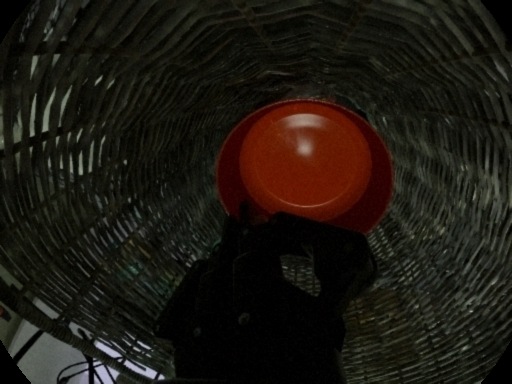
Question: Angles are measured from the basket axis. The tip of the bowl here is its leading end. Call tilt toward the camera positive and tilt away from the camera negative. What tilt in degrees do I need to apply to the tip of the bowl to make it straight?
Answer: +3.6°
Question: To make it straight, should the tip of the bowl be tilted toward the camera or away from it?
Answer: The tip should be tilted 3.6° toward the camera.
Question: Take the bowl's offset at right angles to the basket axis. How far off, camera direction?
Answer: 31.7 mm too close to the camera.
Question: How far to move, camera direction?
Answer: 31.7 mm away from the camera.
